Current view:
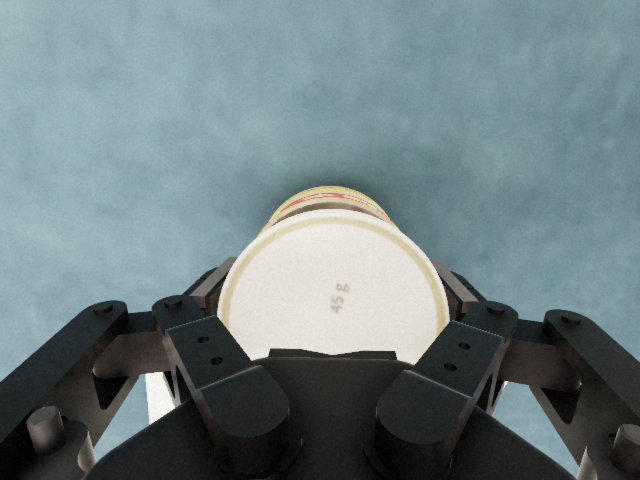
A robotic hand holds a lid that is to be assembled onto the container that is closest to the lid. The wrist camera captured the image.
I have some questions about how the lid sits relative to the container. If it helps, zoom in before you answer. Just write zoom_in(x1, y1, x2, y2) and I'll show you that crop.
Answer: zoom_in(190, 100, 520, 430)
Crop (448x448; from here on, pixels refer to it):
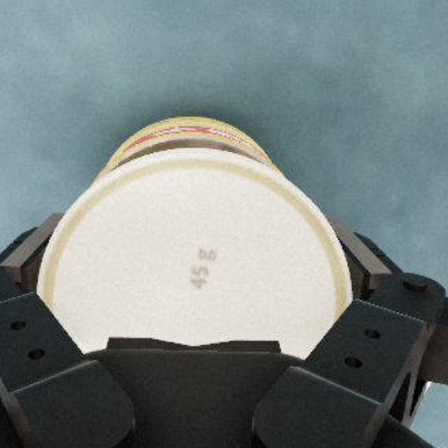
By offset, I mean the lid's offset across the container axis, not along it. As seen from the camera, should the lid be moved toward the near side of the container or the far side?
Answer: near
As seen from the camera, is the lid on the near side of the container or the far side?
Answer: far
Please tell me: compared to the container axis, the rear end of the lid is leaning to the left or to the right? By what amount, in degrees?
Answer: Left, 0.5°
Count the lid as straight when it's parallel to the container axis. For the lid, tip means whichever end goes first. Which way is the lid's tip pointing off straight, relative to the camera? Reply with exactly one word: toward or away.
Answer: away
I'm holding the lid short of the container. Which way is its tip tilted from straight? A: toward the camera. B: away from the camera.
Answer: B
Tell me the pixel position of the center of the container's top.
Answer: (190, 247)
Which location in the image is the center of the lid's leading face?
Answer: (192, 295)
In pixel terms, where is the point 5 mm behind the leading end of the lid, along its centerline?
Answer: (192, 302)
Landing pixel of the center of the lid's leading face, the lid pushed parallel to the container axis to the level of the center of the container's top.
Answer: (191, 250)
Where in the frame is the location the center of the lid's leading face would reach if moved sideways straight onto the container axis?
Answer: (191, 291)
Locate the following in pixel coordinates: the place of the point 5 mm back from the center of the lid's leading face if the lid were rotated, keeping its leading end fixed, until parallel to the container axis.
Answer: (193, 305)
